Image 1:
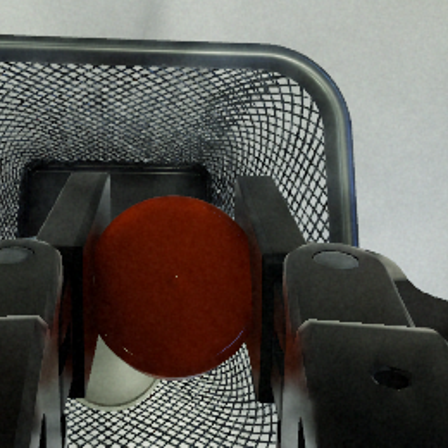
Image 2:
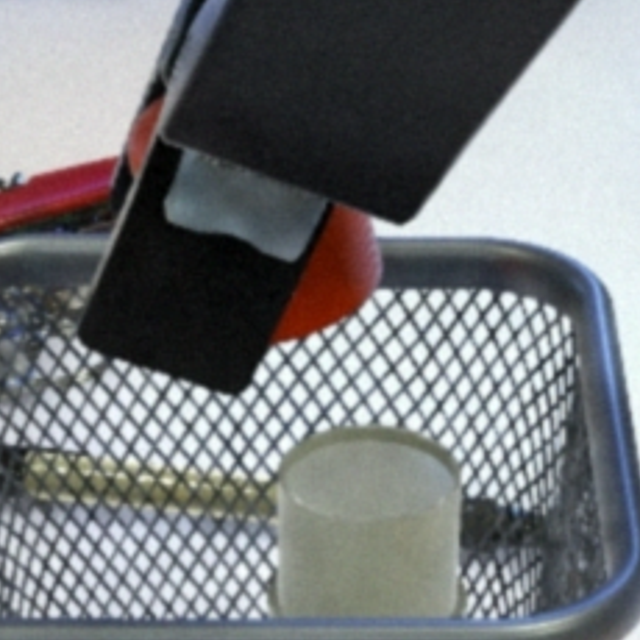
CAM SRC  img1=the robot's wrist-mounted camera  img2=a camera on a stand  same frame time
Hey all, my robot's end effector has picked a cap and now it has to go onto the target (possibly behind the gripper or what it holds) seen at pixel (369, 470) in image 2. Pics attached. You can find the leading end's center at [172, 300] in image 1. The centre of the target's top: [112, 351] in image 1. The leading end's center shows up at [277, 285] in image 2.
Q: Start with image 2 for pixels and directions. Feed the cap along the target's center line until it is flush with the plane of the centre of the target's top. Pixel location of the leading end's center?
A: [279, 426]
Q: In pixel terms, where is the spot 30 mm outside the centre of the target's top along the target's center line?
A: [371, 260]
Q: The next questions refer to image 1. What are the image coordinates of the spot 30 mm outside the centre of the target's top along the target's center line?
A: [114, 381]
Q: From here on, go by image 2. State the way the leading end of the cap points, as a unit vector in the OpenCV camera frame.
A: [0.17, 0.77, 0.61]
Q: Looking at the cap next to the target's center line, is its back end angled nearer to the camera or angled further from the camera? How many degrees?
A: nearer, 5°
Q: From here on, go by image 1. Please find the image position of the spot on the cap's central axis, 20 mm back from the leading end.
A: [173, 284]
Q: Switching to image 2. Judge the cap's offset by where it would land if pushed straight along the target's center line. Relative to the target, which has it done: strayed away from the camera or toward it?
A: away
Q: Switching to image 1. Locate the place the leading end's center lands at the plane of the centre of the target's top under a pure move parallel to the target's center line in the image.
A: [162, 291]
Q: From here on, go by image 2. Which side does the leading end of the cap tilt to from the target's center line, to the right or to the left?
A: right
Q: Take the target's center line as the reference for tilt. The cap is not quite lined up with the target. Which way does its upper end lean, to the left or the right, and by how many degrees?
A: To the left, 12°
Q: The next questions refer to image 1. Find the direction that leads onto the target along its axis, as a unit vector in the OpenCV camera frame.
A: [-0.08, 0.20, 0.98]
